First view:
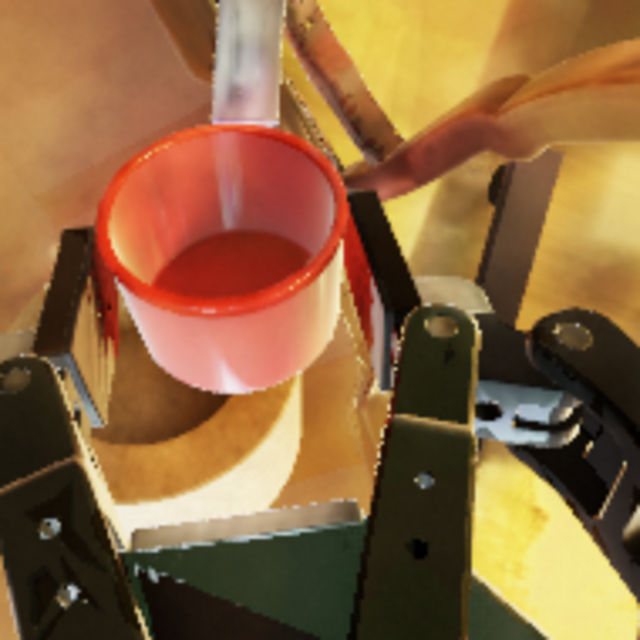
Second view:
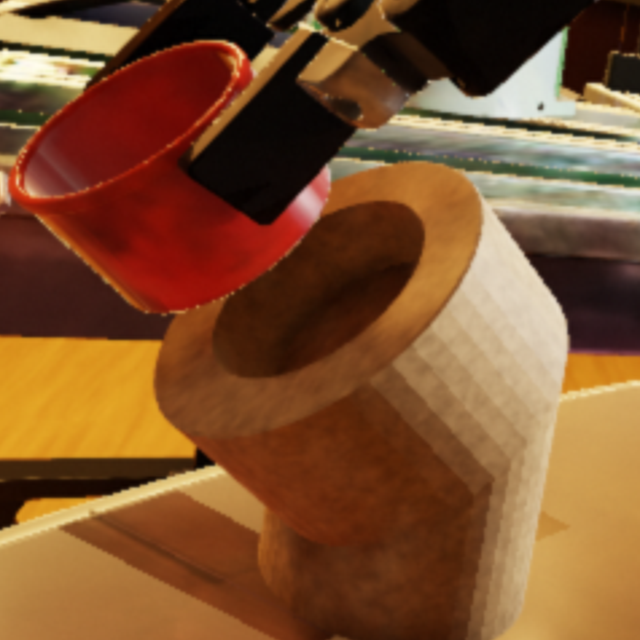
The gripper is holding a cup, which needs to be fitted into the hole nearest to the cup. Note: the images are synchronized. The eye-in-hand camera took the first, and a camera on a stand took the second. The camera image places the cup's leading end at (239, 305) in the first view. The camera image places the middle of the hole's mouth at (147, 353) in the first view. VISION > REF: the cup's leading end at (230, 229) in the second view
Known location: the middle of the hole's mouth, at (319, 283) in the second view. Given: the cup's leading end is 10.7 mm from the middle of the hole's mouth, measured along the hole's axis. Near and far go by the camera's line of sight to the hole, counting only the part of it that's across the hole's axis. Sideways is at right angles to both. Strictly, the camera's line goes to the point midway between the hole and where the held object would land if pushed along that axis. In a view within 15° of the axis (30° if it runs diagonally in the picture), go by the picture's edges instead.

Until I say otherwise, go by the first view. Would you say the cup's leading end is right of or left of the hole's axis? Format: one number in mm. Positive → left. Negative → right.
-25.3

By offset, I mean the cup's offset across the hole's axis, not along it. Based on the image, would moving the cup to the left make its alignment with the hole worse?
No
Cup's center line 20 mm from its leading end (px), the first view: (230, 253)

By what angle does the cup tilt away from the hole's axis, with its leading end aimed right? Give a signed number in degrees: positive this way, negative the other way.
1
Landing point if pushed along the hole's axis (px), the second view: (259, 260)
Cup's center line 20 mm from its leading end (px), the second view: (175, 168)
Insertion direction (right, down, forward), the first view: [0.02, 0.57, 0.82]
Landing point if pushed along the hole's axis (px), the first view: (242, 329)
